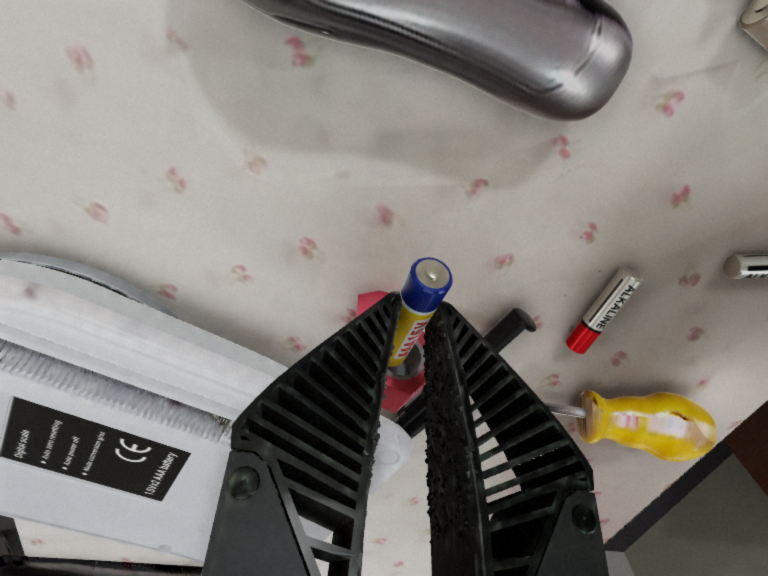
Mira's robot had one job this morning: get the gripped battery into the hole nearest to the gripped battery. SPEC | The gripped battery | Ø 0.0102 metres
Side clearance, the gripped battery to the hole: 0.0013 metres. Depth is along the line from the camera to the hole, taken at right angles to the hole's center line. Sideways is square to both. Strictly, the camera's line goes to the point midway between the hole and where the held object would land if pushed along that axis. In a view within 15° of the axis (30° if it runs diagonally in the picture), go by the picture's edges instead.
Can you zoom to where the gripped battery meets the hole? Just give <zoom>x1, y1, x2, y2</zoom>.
<zoom>340, 290, 450, 400</zoom>
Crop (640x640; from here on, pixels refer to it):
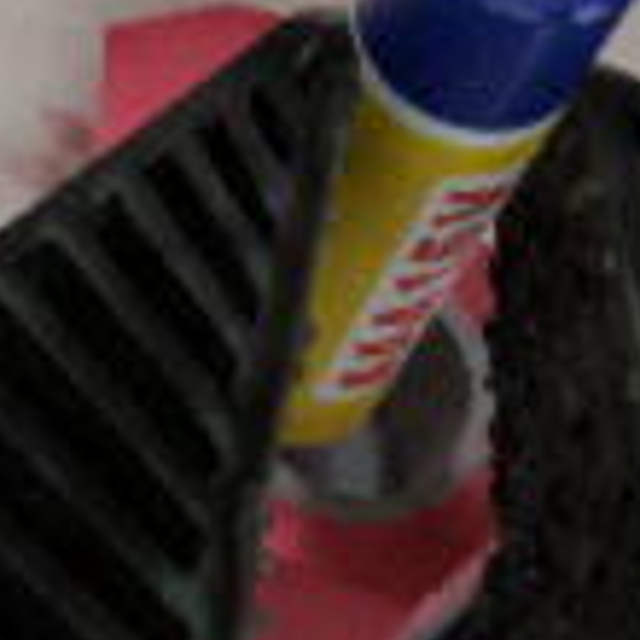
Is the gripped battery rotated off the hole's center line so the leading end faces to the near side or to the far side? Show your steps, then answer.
If it were straight, the gripped battery would be seen about 25° from end-on
It's seen about 28° from end-on
Its rear end leans 28 - 25 = 3° to the far side, so its leading end points to the near side
Answer: near side
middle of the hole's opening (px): (358, 383)
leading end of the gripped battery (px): (288, 361)
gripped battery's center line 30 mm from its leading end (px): (444, 77)
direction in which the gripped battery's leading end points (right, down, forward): [-0.22, 0.53, 0.82]
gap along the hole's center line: 2.4 mm
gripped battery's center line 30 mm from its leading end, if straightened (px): (431, 107)
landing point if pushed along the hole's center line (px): (279, 377)
